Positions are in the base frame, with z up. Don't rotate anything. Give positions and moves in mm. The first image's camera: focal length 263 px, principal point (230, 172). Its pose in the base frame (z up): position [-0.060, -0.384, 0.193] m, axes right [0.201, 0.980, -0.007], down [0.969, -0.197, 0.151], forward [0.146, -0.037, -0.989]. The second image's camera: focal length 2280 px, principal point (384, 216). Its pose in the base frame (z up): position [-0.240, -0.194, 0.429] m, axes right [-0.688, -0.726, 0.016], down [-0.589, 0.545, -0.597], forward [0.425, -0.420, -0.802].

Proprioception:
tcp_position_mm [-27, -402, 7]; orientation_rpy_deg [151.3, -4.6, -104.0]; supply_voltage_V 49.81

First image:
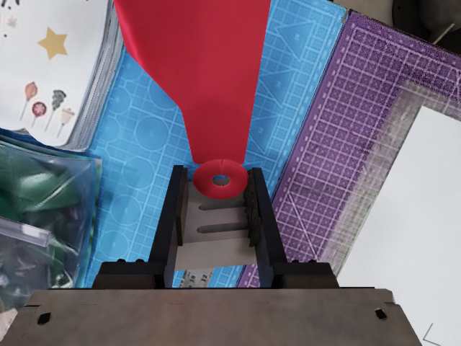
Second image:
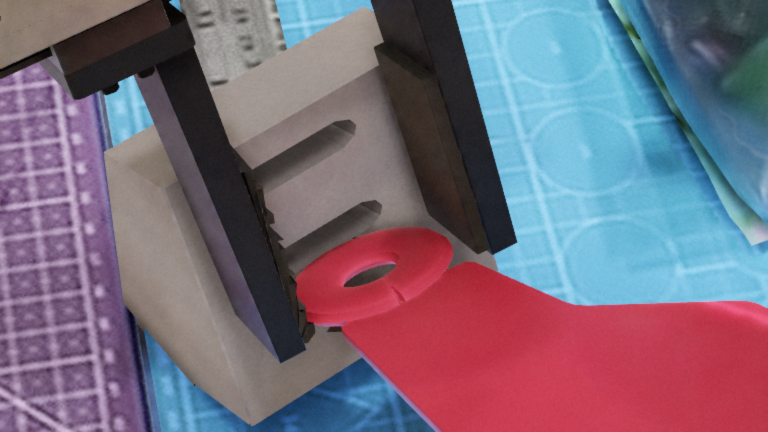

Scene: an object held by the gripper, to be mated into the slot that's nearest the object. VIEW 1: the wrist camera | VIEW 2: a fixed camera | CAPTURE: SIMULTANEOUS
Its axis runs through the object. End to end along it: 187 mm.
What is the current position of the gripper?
[-27, -402, 7]
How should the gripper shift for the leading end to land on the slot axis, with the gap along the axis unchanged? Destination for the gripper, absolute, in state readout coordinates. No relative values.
[-27, -402, 7]
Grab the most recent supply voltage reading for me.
49.81 V
